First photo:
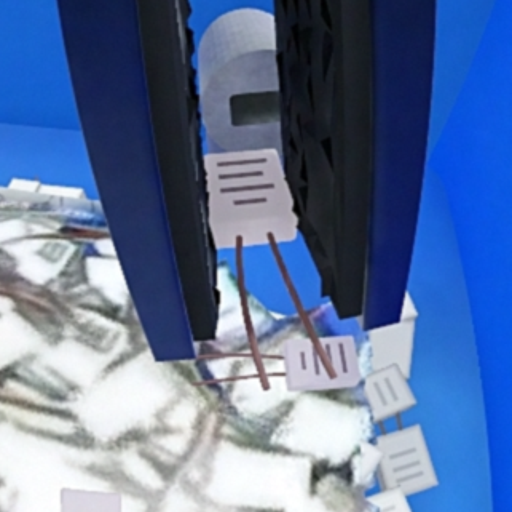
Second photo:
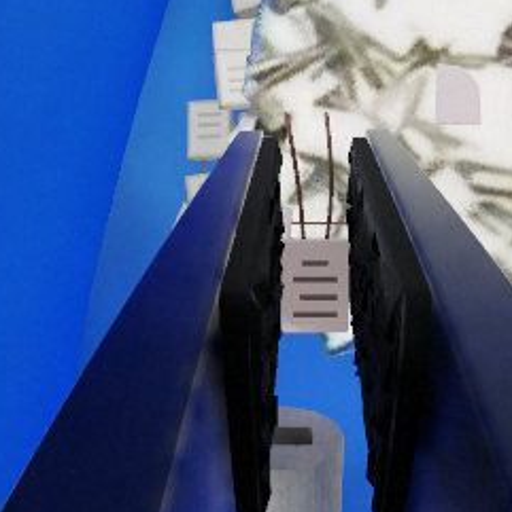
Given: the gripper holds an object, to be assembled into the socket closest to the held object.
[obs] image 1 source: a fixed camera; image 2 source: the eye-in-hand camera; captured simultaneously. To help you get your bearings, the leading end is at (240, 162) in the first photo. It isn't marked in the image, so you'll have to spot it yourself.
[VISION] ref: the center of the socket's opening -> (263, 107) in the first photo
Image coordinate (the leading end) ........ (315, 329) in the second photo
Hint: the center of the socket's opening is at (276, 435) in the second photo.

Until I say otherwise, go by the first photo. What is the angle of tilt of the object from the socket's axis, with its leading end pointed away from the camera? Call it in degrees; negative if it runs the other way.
-1
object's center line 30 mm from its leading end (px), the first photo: (278, 345)
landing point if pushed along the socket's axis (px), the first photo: (227, 98)

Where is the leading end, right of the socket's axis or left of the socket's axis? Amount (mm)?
left, 6.1 mm
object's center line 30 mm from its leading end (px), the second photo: (314, 139)
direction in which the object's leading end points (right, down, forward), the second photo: [0.02, 0.97, 0.23]

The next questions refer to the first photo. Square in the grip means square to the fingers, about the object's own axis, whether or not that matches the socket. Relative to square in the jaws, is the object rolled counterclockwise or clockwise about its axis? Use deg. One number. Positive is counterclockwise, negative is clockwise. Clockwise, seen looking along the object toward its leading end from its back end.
-2
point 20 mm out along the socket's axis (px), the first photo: (284, 168)
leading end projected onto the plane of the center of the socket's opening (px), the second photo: (314, 443)

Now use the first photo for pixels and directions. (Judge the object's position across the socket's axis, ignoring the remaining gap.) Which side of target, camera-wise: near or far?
Near.

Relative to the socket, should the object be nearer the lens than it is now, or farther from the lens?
Farther
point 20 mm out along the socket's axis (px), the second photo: (274, 329)
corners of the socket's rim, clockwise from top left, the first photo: (229, 94), (296, 88), (296, 120), (231, 127)

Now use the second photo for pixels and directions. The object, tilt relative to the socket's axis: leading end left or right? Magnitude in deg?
0°
